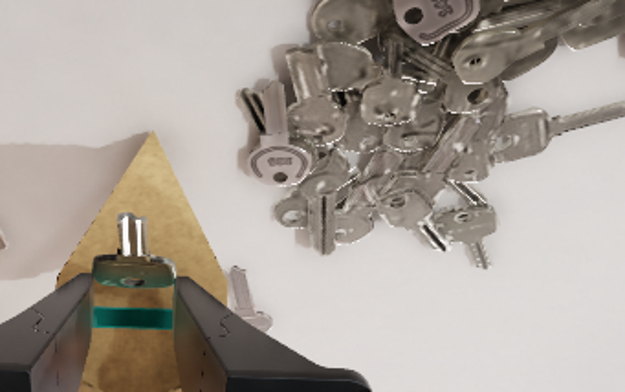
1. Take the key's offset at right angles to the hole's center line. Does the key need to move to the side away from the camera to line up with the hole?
No

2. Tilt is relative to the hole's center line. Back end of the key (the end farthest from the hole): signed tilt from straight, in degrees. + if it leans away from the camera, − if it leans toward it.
-16.5°

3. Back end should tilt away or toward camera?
away

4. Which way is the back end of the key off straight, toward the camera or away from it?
Toward the camera, by 16.5°.
